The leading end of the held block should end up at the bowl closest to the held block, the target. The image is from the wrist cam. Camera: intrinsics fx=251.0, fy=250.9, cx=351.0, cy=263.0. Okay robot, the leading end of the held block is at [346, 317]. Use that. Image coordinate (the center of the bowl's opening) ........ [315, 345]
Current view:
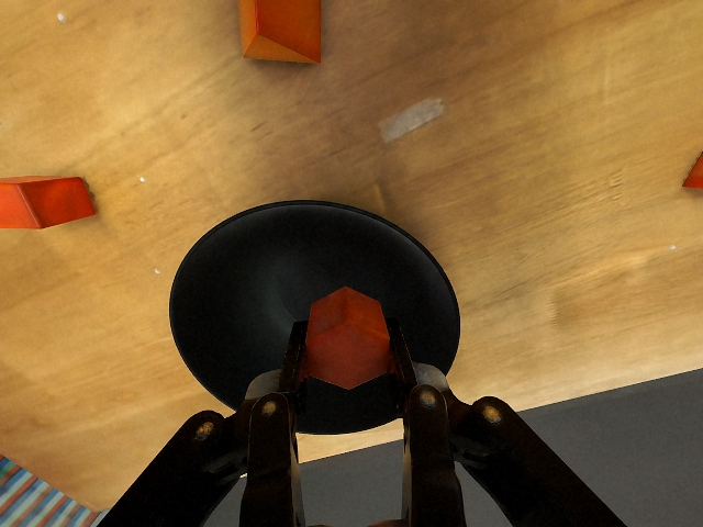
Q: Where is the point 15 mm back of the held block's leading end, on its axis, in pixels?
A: [346, 337]
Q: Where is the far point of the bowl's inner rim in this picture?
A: [304, 432]
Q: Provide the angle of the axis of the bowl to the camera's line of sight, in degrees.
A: 42.8
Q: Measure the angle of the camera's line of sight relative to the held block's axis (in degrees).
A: 36.9
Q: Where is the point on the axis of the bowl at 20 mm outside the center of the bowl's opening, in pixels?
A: [309, 371]
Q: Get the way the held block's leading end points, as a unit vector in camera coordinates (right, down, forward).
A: [-0.05, -0.42, 0.91]
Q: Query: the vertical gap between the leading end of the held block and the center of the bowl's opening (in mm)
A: 7.1
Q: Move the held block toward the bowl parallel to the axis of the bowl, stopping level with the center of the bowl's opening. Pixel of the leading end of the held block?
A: [346, 310]
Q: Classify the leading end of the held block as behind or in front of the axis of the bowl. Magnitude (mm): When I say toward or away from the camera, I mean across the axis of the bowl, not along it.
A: 28.0 mm in front
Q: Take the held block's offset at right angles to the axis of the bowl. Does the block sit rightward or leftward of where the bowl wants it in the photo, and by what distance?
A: Rightward, 14.9 mm
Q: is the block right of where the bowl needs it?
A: yes
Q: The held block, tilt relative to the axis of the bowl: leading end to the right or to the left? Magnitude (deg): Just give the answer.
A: 3.9° left
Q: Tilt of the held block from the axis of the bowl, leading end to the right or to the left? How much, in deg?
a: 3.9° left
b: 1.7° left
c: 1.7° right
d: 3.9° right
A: a
